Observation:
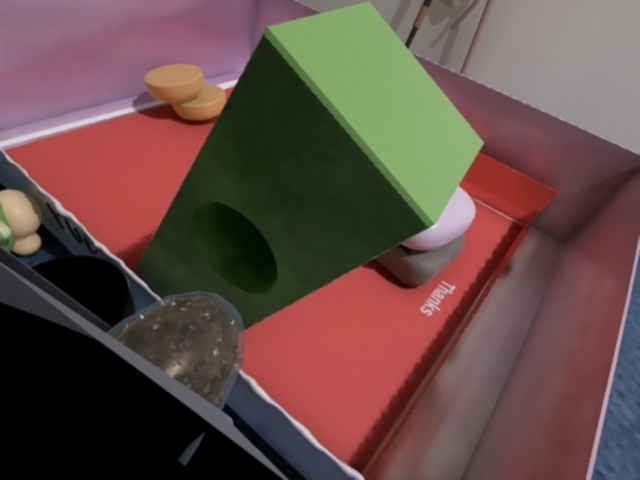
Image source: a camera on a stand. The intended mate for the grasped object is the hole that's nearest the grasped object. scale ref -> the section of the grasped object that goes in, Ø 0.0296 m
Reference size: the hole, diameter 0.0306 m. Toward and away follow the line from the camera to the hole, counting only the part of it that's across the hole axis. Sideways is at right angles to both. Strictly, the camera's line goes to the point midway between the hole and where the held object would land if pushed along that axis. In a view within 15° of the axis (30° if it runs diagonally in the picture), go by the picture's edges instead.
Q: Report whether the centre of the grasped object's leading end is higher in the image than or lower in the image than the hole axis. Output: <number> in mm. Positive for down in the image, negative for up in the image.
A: 10.2

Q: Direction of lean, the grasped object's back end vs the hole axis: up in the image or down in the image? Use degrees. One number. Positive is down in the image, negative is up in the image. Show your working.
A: Leading end at (224, 309)
10 mm back along its center line: (195, 340)
If it were straight, that would be at (194, 338)
The difference has a component of 2.4 px down in the image
At about 4.3 px/mm, that's 2.4 / 4.3 = 0.6 mm
Its back end leans asin(0.6 / 10) = 3° that way, so its leading end points up in the image
Answer: 3

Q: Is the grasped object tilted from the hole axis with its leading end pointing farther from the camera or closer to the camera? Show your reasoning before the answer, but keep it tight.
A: Leading end at (224, 309)
10 mm back along its center line: (195, 340)
If it were straight, that would be at (194, 338)
The difference has a component of 1.4 px farther from the camera
At about 1.58 px/mm, that's 1.4 / 1.58 = 0.9 mm
Its back end leans asin(0.9 / 10) = 5° that way, so its leading end points closer to the camera
Answer: closer

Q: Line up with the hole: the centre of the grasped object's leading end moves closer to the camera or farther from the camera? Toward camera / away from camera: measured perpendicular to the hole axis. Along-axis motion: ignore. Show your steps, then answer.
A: Leading end at (224, 309), hole at (232, 250)
Gap along the axis ≈ 15.3 mm
Pushed straight in, it lands at (262, 273)
Its miss has a component of 6.1 px closer to the camera
Scale that way ≈ 1.94 px/mm
Offset = 6.1 / 1.94 = 3.1 mm
Answer: farther
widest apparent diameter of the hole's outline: 111 px
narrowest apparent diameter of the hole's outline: 59 px
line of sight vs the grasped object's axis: 70°
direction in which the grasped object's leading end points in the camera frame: [0.52, -0.61, 0.60]
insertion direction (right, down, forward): [0.51, -0.53, 0.67]
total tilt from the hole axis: 6°
